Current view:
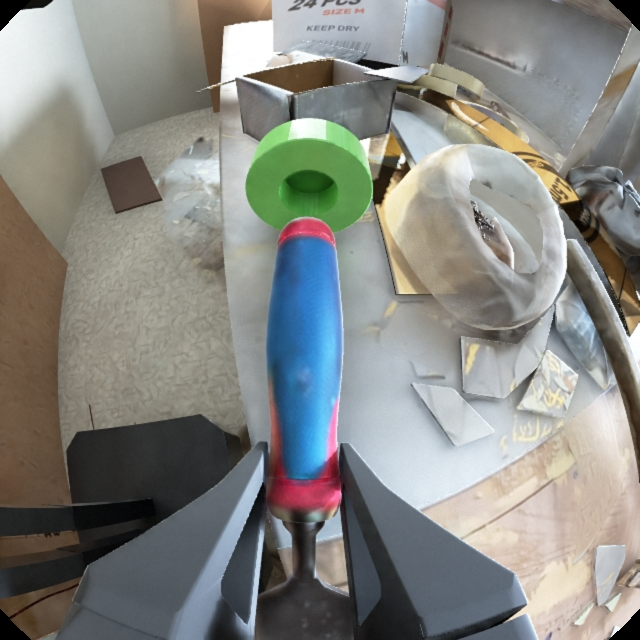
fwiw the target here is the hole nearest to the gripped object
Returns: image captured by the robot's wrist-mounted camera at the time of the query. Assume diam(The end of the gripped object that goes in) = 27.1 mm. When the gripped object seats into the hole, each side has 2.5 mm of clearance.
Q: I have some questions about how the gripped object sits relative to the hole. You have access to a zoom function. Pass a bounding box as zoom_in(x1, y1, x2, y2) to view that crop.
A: zoom_in(90, 80, 480, 470)
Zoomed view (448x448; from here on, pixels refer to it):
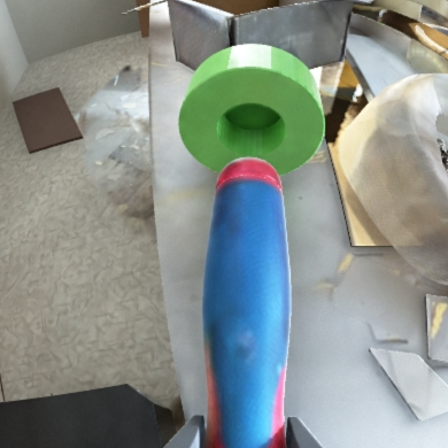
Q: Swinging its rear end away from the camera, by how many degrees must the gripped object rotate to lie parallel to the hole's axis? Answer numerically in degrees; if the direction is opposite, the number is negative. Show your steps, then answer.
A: Leading end at (249, 172)
50 mm back along its center line: (246, 288)
If it were straight, that would be at (243, 283)
The difference has a component of 4.3 px away from the camera
At about 1.31 px/mm, that's 4.3 / 1.31 = 3.3 mm
Its rear end leans asin(3.3 / 50) = 4° that way, so its leading end points toward the camera
Answer: -4
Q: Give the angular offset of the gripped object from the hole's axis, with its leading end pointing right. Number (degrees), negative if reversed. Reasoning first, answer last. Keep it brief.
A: Leading end at (249, 172)
50 mm back along its center line: (246, 288)
If it were straight, that would be at (243, 283)
The difference has a component of 3.0 px right
At about 3.03 px/mm, that's 3.0 / 3.03 = 1.0 mm
Its rear end leans asin(1.0 / 50) = 1° that way, so its leading end points left
Answer: -1
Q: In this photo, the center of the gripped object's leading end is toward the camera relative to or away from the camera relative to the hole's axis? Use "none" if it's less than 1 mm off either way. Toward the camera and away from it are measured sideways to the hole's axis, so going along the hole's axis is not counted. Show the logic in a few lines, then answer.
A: Leading end at (249, 172), hole at (251, 131)
Gap along the axis ≈ 29.9 mm
Pushed straight in, it lands at (251, 128)
Its miss has a component of 2.8 px toward the camera
Scale that way ≈ 1.64 px/mm
Offset = 2.8 / 1.64 = 1.7 mm
Answer: Toward
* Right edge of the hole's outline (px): (285, 133)
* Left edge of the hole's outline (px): (216, 129)
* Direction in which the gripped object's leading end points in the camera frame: [0.00, -0.92, 0.40]
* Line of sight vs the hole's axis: 38°
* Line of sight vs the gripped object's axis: 49°
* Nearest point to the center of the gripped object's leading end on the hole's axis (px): (248, 175)
